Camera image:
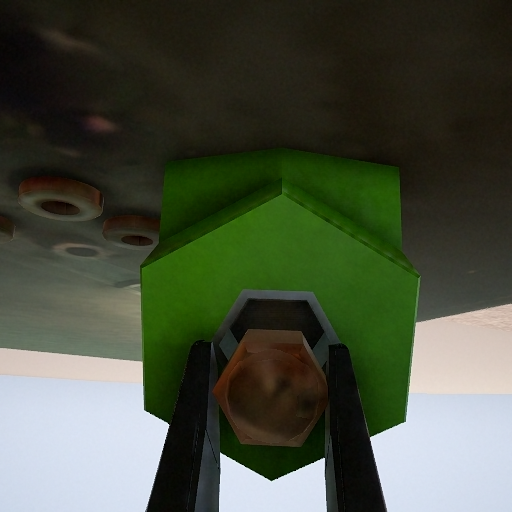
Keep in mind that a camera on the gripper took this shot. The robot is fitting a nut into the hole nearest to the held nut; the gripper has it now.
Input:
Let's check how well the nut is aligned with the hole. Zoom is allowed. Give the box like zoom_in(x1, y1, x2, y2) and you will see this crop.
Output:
zoom_in(150, 232, 430, 512)
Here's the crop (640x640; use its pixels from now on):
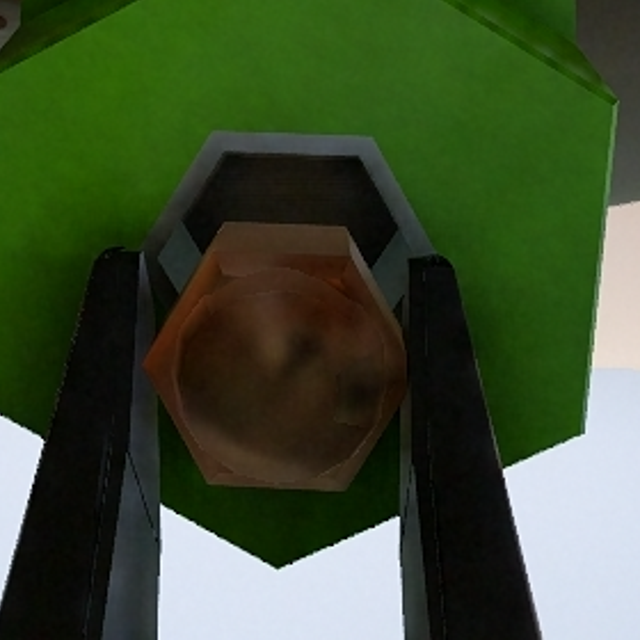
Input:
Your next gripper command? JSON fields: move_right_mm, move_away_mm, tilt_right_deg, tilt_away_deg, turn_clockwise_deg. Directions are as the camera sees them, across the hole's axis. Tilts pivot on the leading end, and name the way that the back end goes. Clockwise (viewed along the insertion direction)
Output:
{"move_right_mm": 0.4, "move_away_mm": -4.5, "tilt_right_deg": 0, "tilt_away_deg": 13, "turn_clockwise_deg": 0}
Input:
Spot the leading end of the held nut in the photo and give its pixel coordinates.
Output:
(282, 324)
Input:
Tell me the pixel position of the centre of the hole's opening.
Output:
(288, 263)
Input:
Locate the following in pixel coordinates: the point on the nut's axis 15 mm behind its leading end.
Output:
(279, 375)
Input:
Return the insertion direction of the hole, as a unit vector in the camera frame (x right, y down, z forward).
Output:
[0.04, -0.26, 0.96]
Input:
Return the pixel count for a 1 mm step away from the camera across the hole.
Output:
11.4
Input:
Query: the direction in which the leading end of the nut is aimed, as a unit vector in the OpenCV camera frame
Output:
[0.04, -0.04, 1.00]
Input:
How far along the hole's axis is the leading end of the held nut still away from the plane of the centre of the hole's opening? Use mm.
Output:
2 mm
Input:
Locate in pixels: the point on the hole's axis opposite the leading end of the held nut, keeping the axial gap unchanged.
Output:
(288, 273)
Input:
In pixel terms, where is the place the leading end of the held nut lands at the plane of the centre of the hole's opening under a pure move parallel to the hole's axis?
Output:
(282, 313)
